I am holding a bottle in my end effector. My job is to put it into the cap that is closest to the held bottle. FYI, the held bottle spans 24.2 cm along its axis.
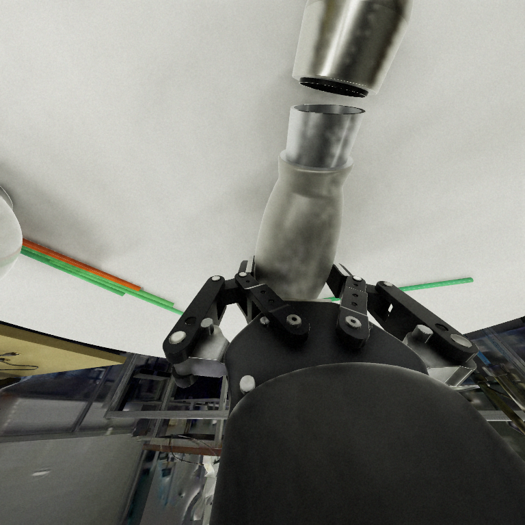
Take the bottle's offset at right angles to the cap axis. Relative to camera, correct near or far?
Far
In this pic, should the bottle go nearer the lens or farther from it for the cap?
Farther
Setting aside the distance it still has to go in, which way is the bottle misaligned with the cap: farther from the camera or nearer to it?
Nearer
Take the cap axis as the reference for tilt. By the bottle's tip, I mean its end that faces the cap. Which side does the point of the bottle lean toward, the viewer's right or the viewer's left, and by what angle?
The viewer's left, 6.7°
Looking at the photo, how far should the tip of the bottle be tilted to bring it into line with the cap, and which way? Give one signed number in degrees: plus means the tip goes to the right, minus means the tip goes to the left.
6.7°
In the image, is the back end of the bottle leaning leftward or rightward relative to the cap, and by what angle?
Rightward, 6.7°
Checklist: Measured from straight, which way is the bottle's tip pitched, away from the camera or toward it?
The tip is pitched 5.9° toward the camera.
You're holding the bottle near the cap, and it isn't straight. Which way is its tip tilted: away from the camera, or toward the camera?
toward
